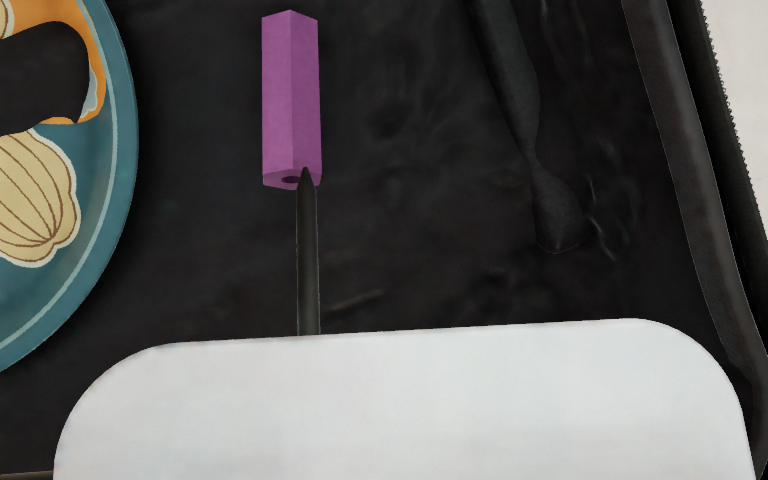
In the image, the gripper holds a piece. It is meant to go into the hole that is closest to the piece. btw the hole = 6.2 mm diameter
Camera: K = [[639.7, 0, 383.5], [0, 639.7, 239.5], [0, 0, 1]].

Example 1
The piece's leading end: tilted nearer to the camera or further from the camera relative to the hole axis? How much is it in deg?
further, 11°

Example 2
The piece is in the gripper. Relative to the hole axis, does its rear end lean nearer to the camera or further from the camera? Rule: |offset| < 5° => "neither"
nearer

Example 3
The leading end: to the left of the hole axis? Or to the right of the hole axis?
right

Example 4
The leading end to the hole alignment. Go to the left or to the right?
left

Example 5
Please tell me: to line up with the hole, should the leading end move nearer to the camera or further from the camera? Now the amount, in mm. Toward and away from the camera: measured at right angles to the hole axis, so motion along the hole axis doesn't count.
further, 9.9 mm

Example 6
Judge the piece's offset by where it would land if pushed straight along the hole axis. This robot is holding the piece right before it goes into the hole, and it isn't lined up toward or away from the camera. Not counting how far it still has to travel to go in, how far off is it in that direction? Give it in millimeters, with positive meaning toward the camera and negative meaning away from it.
+9.9 mm

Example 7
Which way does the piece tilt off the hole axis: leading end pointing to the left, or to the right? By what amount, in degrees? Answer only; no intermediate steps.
0°

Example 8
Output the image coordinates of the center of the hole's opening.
(292, 179)

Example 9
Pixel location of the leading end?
(305, 168)

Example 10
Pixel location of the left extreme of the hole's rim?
(280, 179)

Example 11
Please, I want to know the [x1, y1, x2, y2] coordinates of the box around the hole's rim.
[281, 176, 303, 183]

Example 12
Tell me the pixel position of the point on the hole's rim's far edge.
(292, 183)

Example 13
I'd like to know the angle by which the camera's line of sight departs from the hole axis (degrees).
70°

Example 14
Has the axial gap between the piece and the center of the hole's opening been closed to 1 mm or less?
yes

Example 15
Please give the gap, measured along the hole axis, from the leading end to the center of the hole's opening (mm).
0.3 mm

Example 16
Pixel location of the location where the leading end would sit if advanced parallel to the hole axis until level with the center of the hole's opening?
(305, 167)
